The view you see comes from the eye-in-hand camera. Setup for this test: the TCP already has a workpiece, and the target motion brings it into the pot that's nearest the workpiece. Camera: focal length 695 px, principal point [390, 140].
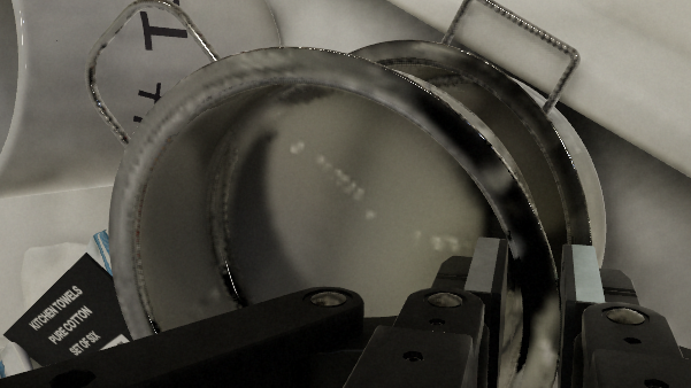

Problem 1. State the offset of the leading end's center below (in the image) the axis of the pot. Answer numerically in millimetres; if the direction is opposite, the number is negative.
-1.2

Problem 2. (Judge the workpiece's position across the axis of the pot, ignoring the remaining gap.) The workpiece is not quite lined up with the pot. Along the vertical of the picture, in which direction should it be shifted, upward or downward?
Downward

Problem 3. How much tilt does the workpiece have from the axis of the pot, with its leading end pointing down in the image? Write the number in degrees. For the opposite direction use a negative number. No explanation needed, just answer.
-14

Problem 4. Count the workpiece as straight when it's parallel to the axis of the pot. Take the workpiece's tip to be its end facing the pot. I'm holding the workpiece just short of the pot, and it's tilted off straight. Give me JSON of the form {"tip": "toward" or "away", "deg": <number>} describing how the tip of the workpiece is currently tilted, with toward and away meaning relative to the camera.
{"tip": "away", "deg": 8}

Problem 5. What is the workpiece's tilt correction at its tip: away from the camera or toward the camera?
The tip needs 8° toward the camera.

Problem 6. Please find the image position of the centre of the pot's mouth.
[400, 233]

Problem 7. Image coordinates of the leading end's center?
[365, 238]

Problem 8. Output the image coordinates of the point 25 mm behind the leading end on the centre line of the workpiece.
[321, 282]

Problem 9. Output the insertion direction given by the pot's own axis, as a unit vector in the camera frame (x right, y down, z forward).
[0.54, -0.05, 0.84]

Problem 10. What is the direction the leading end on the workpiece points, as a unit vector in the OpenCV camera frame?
[0.35, -0.24, 0.91]

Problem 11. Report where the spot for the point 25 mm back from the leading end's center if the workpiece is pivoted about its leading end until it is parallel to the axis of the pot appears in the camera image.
[299, 258]

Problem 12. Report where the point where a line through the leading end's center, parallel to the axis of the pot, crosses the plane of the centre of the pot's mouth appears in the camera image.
[399, 228]

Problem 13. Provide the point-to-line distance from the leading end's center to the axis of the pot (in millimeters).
1.2 mm

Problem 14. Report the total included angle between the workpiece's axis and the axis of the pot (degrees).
16°
